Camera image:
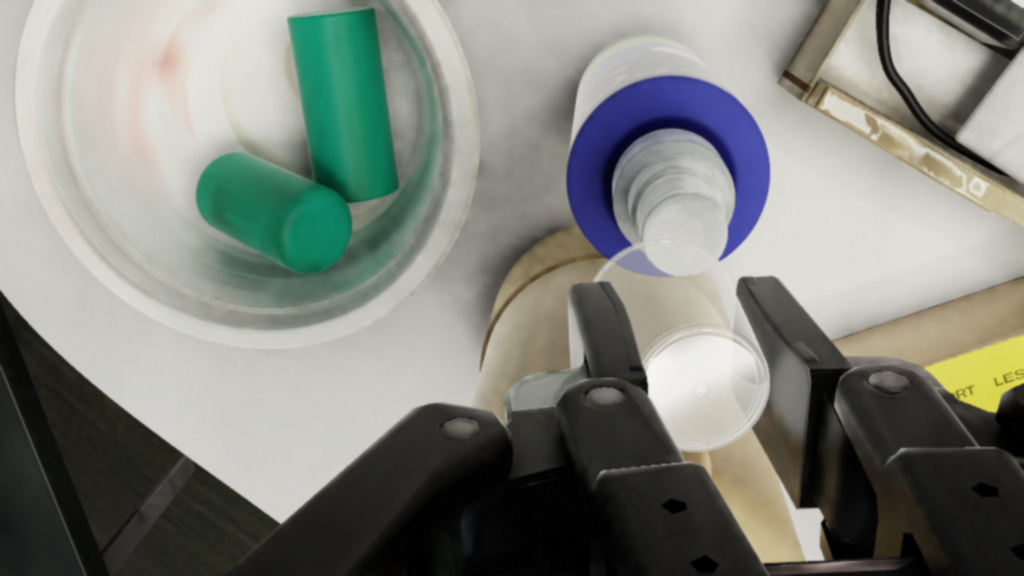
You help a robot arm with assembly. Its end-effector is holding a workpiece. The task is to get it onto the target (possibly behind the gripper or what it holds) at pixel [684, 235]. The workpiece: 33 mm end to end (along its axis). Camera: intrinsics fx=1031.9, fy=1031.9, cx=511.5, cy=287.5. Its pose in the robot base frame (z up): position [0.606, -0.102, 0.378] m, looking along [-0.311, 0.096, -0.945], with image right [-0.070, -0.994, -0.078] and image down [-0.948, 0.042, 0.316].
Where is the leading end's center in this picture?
(660, 311)

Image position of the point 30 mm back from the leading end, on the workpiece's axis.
(696, 381)

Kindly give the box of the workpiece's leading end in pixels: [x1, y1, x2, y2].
[583, 237, 736, 382]

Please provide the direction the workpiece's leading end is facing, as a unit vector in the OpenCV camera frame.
[-0.05, -0.33, 0.94]

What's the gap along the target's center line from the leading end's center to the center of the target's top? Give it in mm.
27.1 mm

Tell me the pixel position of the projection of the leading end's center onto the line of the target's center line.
(696, 277)

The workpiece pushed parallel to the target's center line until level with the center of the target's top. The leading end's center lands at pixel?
(652, 266)

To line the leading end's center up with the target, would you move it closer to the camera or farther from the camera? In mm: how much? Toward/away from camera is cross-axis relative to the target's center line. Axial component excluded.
closer, 4.8 mm

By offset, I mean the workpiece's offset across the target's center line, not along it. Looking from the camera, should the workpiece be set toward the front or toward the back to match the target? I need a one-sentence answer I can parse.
It should be set toward the front.

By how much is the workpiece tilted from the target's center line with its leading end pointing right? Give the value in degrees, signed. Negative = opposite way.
-7

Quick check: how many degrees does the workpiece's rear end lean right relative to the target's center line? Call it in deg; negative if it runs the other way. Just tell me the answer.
7

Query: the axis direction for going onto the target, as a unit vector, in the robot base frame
[0.00, 0.00, -1.00]

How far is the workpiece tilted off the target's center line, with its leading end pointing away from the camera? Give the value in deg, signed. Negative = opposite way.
-3

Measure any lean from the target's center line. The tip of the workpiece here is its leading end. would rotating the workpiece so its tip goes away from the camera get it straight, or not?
yes

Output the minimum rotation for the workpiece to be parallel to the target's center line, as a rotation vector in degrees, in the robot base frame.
[-7, 1, 0]

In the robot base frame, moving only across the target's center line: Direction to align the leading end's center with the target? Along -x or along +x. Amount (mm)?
+x, 6.2 mm

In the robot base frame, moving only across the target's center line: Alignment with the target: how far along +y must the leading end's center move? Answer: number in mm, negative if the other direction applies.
-6.6
